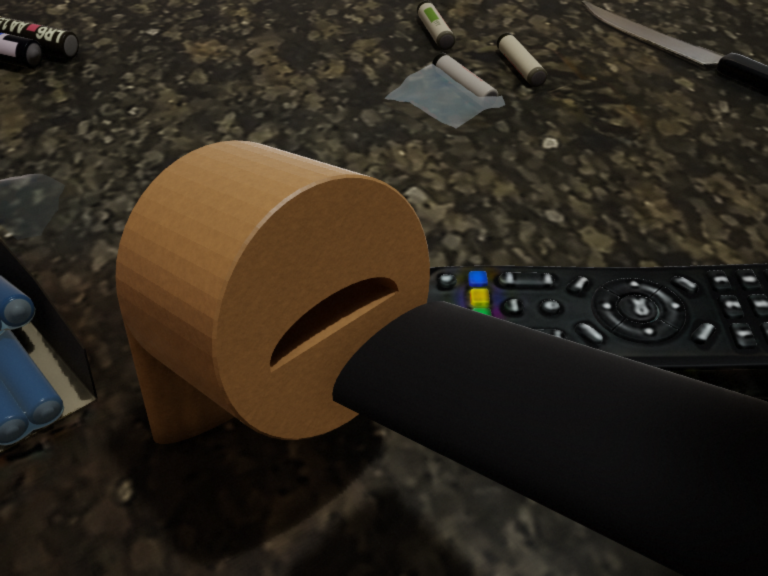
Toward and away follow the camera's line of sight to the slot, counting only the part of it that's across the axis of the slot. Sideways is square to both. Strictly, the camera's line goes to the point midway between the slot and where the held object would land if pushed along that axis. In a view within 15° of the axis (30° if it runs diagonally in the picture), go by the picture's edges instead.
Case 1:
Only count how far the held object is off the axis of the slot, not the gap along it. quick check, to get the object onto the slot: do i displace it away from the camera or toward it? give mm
toward the camera, 1.5 mm
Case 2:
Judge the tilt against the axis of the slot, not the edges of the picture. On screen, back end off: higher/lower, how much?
Higher, 5°
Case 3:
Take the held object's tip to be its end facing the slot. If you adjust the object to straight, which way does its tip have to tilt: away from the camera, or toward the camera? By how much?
Toward the camera, 2 degrees
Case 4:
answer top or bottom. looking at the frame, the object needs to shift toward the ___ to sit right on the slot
bottom
